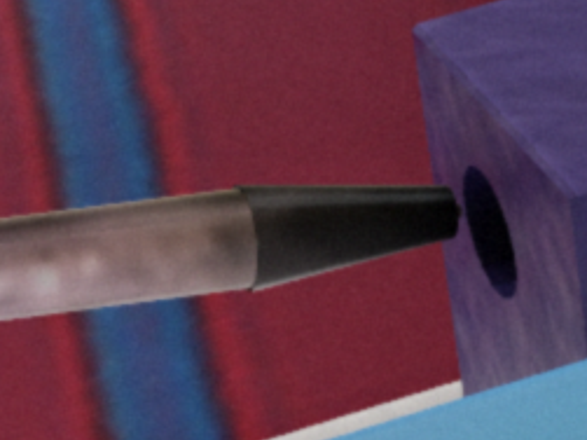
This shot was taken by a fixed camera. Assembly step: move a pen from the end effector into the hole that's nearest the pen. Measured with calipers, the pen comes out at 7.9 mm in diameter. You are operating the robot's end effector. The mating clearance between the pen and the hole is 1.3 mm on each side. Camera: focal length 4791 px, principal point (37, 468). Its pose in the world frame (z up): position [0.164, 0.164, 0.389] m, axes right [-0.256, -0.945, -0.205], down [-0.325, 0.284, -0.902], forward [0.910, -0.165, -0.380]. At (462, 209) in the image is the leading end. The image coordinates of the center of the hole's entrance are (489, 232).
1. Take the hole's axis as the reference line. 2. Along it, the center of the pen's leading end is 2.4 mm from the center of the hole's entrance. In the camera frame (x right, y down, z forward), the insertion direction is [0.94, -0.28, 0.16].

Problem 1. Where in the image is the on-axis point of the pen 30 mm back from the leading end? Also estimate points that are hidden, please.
(71, 260)

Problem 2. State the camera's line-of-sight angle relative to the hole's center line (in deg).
75°

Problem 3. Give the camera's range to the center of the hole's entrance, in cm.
36.1 cm

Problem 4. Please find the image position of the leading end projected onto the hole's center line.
(460, 241)

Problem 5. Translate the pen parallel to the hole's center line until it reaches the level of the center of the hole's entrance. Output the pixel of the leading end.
(491, 201)

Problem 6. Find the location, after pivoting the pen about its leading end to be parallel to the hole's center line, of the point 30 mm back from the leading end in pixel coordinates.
(81, 322)

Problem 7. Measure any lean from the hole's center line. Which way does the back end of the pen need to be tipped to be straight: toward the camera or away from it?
The back end needs to be tipped away from the camera.

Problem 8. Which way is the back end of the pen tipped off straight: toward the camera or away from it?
The back end is tipped toward the camera.

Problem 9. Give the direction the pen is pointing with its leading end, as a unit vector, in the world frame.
[-0.01, -0.99, -0.16]

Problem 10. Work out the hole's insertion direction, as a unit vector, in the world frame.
[0.00, -1.00, 0.00]

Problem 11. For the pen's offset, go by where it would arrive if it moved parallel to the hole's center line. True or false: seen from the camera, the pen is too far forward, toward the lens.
True

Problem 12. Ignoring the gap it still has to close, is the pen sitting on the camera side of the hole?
Yes

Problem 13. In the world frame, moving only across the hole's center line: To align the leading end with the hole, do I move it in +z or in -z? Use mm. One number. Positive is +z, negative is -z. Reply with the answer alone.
-3

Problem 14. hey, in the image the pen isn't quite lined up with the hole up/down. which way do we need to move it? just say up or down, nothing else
down

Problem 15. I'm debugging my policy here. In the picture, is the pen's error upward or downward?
Upward

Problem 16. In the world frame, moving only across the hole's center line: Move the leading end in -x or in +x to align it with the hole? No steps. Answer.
+x

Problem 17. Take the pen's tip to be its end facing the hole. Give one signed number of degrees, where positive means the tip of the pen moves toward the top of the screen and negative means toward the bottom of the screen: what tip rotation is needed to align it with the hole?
9

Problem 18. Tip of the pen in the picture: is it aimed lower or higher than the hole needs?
lower
